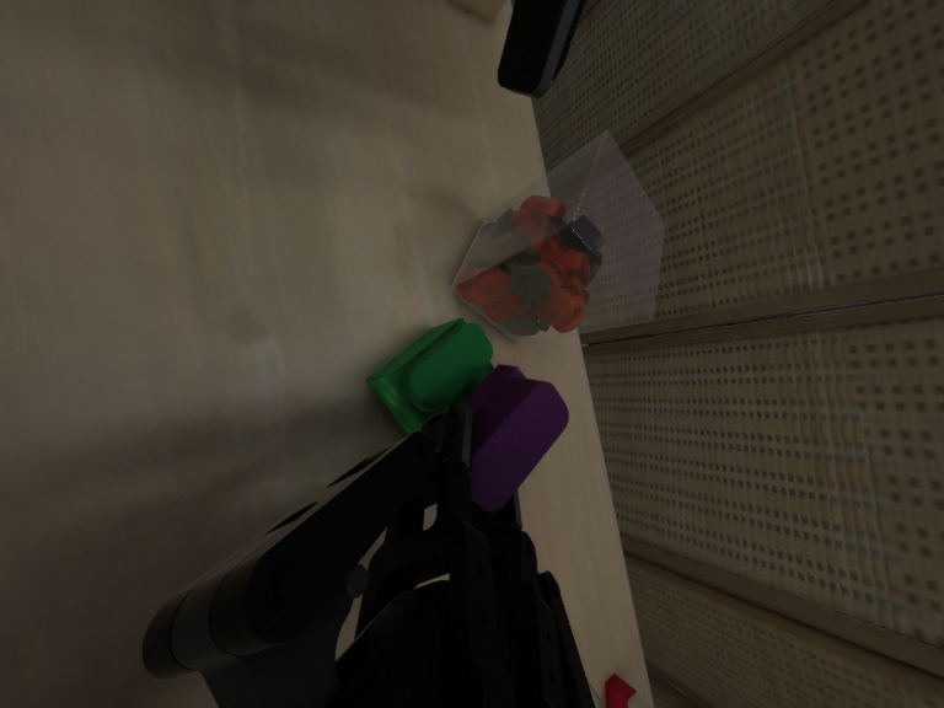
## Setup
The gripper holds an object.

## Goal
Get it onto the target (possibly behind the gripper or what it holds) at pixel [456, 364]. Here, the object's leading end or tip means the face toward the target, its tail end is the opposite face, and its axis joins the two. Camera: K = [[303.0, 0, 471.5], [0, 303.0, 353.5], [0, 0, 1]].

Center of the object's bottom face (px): (476, 422)
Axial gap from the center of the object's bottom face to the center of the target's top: 8.1 mm
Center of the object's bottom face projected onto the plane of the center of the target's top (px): (467, 421)
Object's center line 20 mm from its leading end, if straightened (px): (501, 425)

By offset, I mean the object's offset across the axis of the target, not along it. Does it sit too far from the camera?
Yes.

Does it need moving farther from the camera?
No.

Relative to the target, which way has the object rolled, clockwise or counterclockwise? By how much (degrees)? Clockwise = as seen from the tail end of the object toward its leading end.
4° counterclockwise

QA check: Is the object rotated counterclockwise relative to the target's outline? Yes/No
Yes

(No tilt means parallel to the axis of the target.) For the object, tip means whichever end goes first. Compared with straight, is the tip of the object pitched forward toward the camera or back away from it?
The tip is pitched back away from the camera.

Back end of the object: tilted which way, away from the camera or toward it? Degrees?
Toward the camera, 8°

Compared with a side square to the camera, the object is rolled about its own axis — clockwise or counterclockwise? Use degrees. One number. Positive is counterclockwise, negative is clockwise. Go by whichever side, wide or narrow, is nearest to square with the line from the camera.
-22

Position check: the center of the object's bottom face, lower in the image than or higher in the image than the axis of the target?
Lower

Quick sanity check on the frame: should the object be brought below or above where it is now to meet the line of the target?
Above

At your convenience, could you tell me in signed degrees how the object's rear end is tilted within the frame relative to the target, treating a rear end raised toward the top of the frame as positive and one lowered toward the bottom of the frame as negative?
-9°

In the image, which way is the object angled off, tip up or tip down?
Tip up
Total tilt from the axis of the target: 11°
